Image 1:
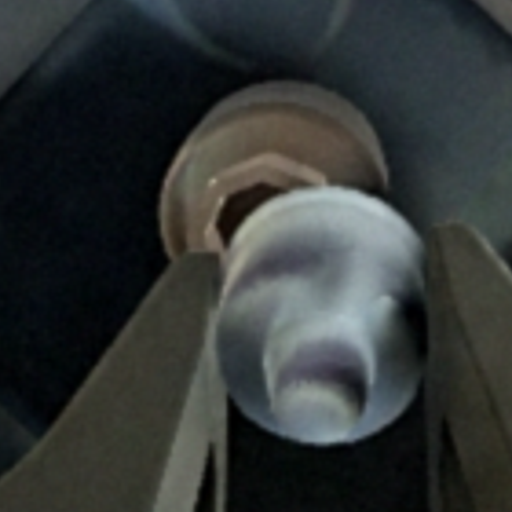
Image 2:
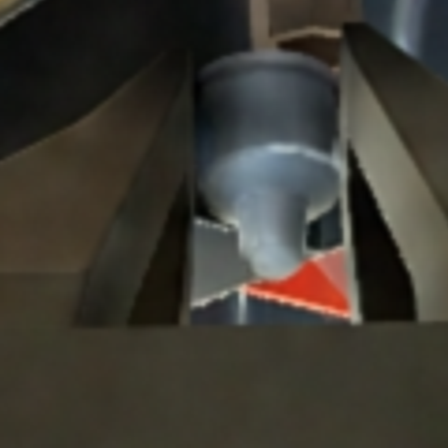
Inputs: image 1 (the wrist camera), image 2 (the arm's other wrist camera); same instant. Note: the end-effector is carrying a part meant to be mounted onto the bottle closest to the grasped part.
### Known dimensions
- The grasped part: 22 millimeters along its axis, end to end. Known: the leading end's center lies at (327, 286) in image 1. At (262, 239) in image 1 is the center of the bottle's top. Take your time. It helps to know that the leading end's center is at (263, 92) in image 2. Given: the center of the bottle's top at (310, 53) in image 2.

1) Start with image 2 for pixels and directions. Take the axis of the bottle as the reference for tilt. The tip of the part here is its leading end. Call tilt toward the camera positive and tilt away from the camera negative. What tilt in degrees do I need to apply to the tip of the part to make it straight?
+10°

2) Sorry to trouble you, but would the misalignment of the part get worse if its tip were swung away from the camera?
Yes

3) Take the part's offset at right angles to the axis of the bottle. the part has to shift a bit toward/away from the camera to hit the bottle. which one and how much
away, 3 mm

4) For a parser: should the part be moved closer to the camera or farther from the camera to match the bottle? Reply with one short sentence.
It should be moved farther from the camera.

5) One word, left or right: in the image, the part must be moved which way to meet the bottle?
right

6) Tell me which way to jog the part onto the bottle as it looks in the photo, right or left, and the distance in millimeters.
Right, 5 millimeters

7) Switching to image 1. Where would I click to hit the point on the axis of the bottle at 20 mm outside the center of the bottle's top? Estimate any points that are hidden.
(241, 290)

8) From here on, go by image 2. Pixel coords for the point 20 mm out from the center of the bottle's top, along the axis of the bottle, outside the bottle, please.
(322, 220)

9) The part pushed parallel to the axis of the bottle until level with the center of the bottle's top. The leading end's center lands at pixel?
(261, 45)

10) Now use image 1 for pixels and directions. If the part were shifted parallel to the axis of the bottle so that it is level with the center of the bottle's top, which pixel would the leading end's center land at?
(330, 271)
